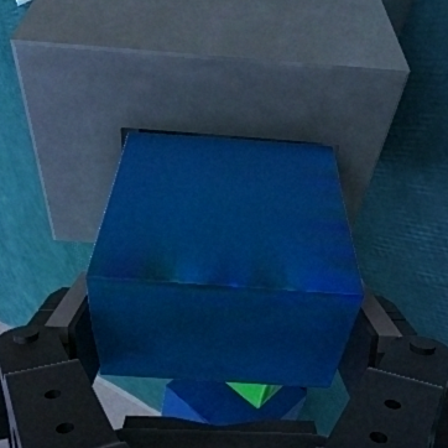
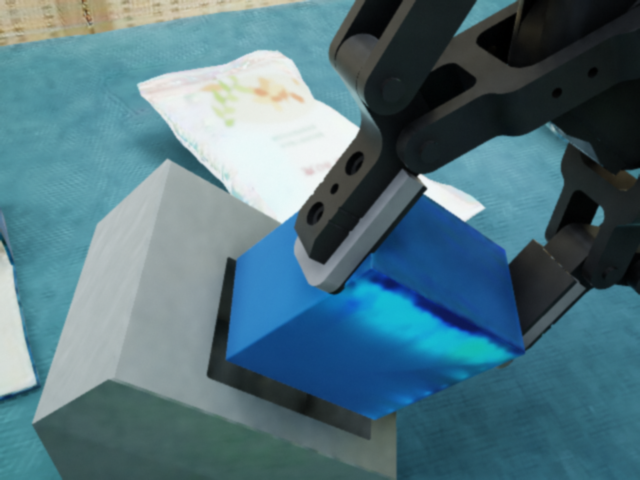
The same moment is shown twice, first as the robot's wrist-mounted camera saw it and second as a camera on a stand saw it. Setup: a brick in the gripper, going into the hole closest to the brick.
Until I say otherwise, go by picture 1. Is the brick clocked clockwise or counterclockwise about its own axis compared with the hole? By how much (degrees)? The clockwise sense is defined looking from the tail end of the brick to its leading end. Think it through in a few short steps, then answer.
Across its leading end, its midline runs from (130, 181) to (321, 194)
Matched to the hole, that would run from (130, 181) to (321, 195)
So it's rolled about 0°
So: 0°
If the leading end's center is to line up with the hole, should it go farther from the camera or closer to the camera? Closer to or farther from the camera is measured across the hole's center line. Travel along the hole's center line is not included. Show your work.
Picture 1: leading end at (226, 188), hole at (225, 188)
Picture 2: leading end at (307, 341), hole at (300, 350)
Let g be the gap along the axis, d the offset away from picture 1's camera, and s the offset to the right in picture 1
s ≈ 0.3 mm
In picture 1 it looks -0.2 mm out along the axis: 0.65 g + 0.76 d = -0.2
In picture 2 it looks 3.2 mm out along the axis: 0.7 g - 0.41 d + 0.58 s = 3.2
Solving: g = 2.8 mm, d = -2.6 mm
So: Farther
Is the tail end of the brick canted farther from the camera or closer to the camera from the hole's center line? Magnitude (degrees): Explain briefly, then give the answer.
Leading end at (226, 188)
50 mm back along its center line: (224, 301)
If it were straight, that would be at (223, 310)
The difference has a component of 8.1 px closer to the camera
At about 2.27 px/mm, that's 8.1 / 2.27 = 3.6 mm
Its tail end leans asin(3.6 / 50) = 4° that way, so its leading end points farther from the camera
So: Closer, 4°
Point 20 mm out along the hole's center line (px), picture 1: (224, 230)
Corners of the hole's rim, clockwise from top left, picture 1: (120, 127), (341, 143), (312, 240), (127, 226)
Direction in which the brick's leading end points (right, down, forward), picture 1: [0.03, -0.69, 0.72]
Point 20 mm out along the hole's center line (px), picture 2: (341, 331)
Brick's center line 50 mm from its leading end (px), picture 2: (417, 278)
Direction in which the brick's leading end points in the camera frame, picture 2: [-0.66, 0.46, 0.59]
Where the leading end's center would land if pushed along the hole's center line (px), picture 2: (301, 343)
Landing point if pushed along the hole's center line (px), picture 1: (226, 182)
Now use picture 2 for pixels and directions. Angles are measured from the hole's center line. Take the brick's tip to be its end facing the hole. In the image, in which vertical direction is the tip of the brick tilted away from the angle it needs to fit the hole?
Down
